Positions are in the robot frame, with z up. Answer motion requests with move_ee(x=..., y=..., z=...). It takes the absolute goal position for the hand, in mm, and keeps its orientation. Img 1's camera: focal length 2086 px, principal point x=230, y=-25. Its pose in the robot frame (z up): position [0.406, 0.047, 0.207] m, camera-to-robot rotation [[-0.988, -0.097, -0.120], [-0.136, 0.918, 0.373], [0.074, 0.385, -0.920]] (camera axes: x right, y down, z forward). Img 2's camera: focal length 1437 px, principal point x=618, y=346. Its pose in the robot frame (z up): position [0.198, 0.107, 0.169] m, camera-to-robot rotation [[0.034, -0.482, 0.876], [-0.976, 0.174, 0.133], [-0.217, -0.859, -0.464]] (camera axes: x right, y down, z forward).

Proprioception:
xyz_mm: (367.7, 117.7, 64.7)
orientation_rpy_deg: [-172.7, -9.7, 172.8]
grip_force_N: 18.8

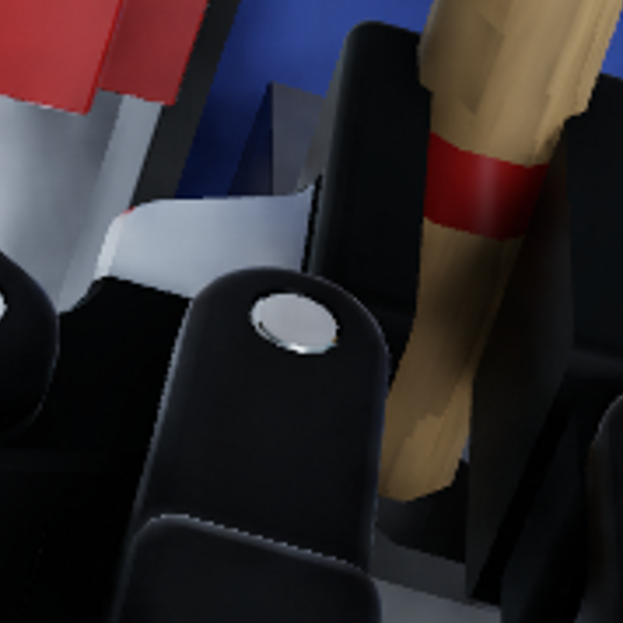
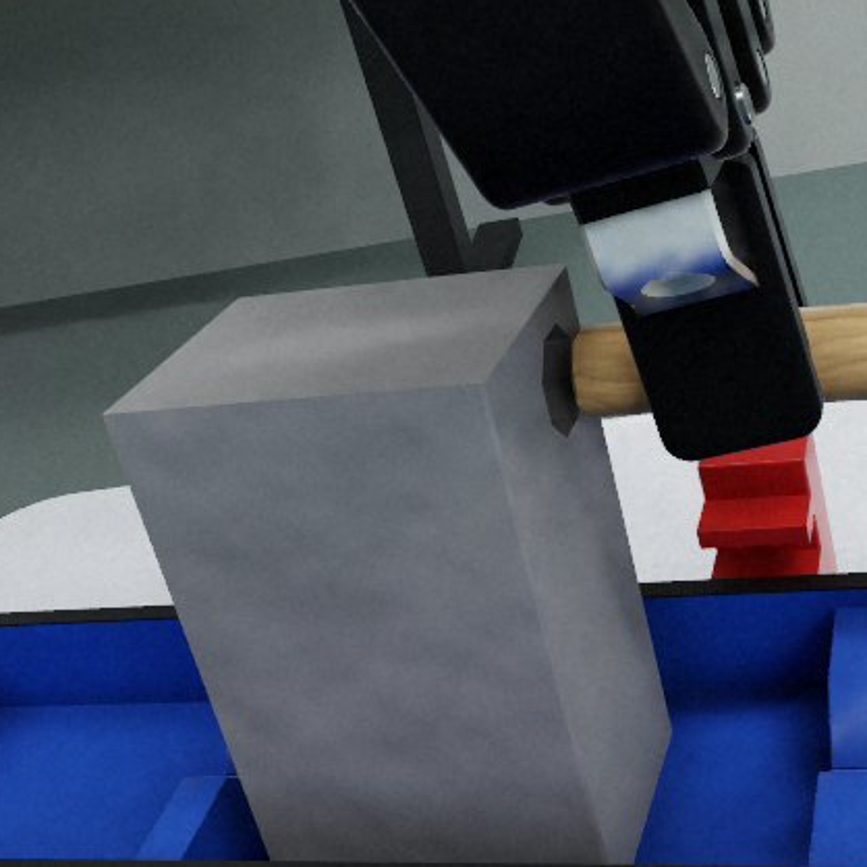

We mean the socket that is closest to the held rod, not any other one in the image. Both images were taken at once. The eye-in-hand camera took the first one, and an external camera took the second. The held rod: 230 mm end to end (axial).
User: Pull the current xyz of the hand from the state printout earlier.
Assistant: (367.7, 117.7, 64.7)

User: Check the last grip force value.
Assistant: 18.8 N

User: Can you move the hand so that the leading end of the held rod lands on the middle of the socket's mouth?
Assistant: move_ee(x=363.2, y=119.8, z=66.4)
